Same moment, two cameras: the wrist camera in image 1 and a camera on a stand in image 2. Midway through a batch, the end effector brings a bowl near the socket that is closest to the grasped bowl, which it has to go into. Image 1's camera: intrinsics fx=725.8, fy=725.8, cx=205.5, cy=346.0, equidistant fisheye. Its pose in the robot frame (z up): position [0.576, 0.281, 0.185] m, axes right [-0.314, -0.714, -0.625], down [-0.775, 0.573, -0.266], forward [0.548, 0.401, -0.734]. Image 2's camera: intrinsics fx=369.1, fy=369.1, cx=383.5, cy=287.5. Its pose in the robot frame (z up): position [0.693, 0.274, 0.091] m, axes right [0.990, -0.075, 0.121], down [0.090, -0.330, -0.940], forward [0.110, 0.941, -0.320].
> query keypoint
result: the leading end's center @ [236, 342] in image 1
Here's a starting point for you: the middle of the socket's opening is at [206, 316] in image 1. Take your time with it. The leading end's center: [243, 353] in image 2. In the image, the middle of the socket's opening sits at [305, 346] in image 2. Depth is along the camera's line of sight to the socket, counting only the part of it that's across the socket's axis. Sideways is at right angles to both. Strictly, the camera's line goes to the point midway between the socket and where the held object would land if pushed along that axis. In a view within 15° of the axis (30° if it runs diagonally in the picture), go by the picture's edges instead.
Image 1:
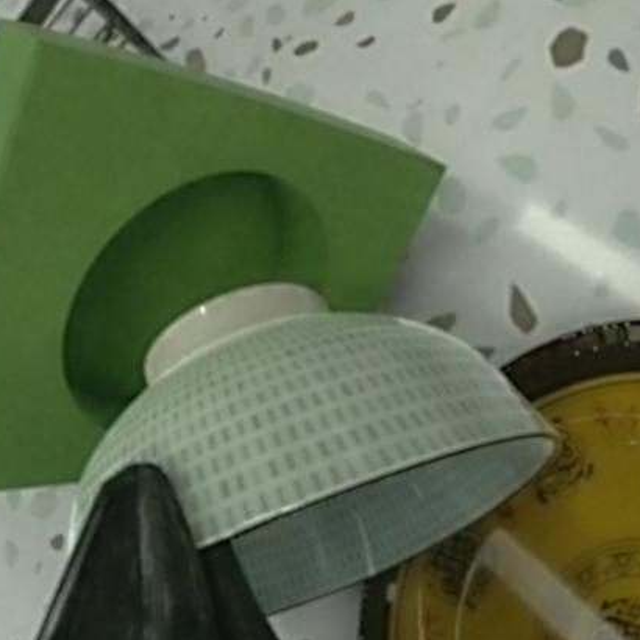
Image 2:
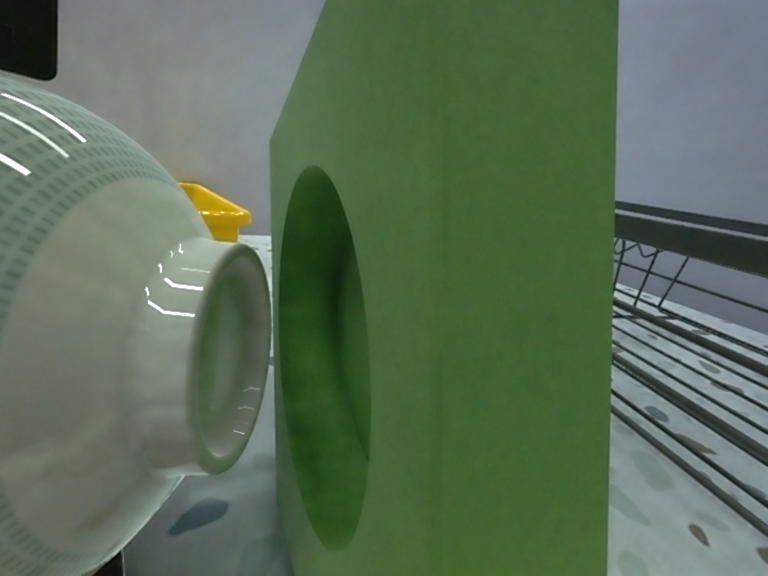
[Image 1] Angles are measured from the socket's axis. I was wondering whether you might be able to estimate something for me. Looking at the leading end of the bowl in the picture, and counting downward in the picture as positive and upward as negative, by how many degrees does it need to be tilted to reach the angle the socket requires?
+21°

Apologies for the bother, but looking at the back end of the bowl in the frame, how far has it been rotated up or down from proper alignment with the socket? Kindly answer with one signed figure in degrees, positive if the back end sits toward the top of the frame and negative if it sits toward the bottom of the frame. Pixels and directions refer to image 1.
-21°

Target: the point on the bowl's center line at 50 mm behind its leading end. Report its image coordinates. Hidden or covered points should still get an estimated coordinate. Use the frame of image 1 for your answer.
[312, 528]

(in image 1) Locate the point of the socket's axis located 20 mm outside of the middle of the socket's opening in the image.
[250, 358]

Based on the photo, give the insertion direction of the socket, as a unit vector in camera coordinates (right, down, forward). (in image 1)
[-0.53, -0.55, 0.65]

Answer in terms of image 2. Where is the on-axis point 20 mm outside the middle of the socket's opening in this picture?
[210, 355]

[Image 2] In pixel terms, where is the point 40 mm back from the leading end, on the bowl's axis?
[54, 345]

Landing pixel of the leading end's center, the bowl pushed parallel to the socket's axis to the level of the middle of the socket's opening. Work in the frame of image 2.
[305, 347]

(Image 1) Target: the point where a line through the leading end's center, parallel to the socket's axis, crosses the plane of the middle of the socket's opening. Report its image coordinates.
[207, 314]
